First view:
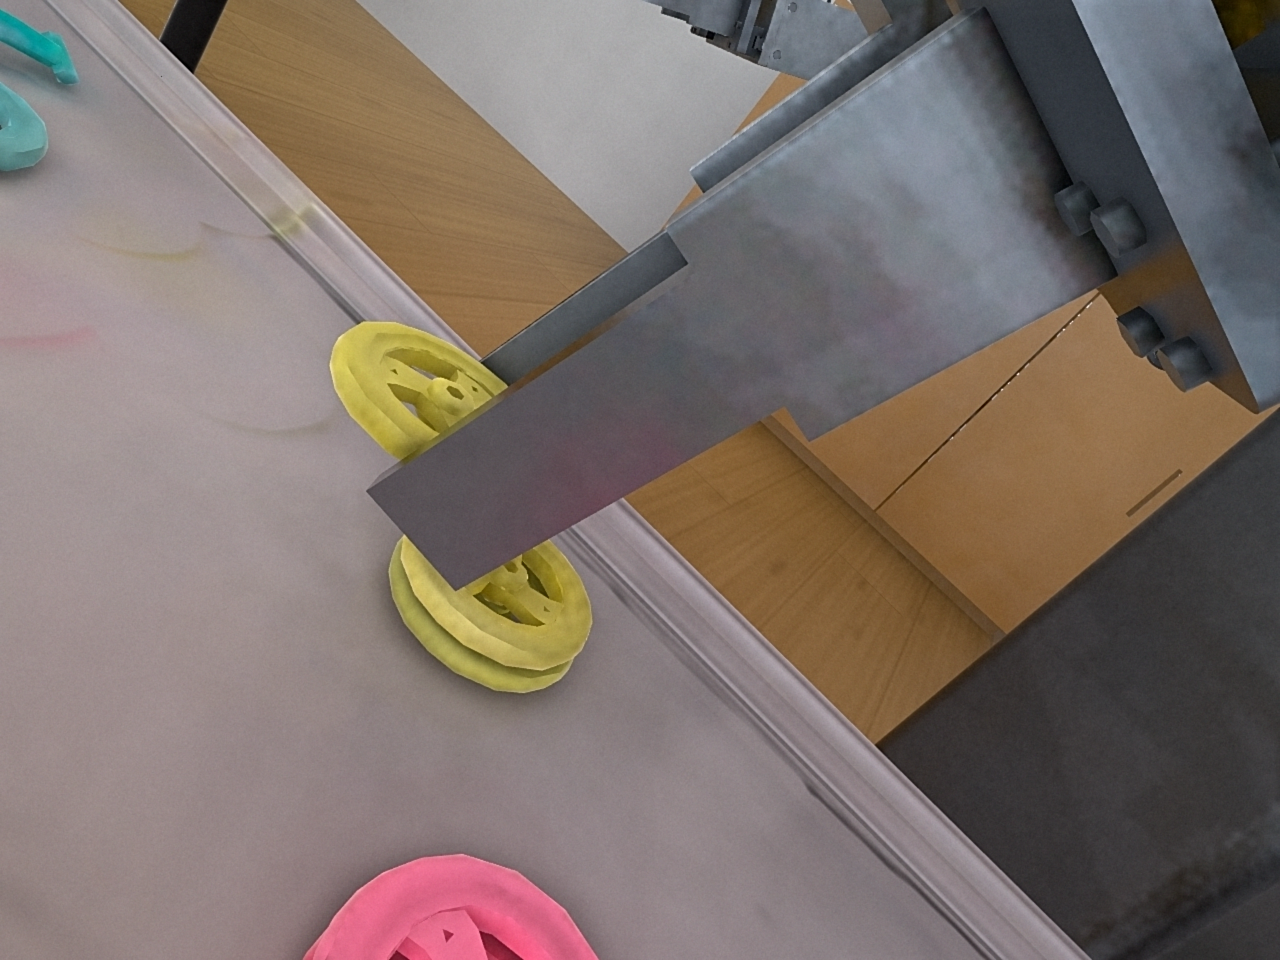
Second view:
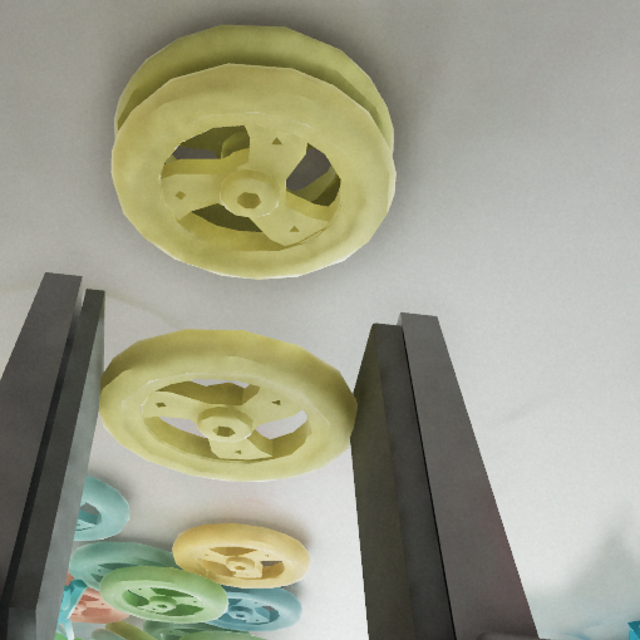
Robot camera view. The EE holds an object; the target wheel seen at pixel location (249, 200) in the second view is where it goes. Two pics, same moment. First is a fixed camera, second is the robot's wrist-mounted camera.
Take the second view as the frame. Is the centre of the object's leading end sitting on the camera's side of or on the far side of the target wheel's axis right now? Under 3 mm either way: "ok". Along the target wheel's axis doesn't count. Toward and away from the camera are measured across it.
far side
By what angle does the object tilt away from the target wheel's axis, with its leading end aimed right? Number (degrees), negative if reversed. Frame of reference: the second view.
0
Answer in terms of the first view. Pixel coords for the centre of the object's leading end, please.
(435, 420)
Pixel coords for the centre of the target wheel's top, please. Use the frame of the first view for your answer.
(510, 566)
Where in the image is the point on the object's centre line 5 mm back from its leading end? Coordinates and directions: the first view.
(455, 392)
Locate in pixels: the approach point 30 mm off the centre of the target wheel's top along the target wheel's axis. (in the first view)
(638, 411)
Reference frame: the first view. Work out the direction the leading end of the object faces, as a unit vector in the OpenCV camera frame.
[-0.61, 0.70, 0.38]
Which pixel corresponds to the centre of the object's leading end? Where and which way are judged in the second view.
(228, 394)
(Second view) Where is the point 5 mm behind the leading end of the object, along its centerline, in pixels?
(223, 431)
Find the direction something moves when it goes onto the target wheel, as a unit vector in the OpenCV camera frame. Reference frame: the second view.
[0.12, -0.84, 0.53]
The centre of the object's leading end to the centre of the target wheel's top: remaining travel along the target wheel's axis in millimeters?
12.4 mm
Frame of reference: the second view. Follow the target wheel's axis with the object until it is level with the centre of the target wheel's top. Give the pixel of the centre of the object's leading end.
(237, 309)
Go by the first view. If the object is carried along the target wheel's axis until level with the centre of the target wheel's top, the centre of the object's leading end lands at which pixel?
(387, 487)
